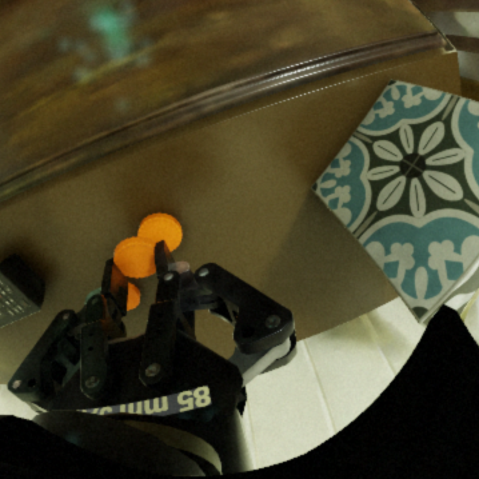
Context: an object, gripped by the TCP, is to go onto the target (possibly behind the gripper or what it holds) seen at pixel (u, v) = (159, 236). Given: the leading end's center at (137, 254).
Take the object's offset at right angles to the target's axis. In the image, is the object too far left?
Yes
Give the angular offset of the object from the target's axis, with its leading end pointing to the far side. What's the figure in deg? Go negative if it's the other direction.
-3.5
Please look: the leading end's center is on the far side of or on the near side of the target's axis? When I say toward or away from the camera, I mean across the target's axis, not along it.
Far side
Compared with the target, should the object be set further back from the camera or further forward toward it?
Further forward
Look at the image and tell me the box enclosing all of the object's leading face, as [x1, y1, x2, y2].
[113, 236, 161, 271]
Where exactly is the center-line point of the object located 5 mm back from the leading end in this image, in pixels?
(138, 259)
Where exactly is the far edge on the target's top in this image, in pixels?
(157, 254)
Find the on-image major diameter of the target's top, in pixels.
44 px
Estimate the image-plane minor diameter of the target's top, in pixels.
36 px
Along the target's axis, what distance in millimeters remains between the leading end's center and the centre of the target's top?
21.0 mm
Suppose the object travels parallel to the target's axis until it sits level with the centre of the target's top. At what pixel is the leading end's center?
(140, 237)
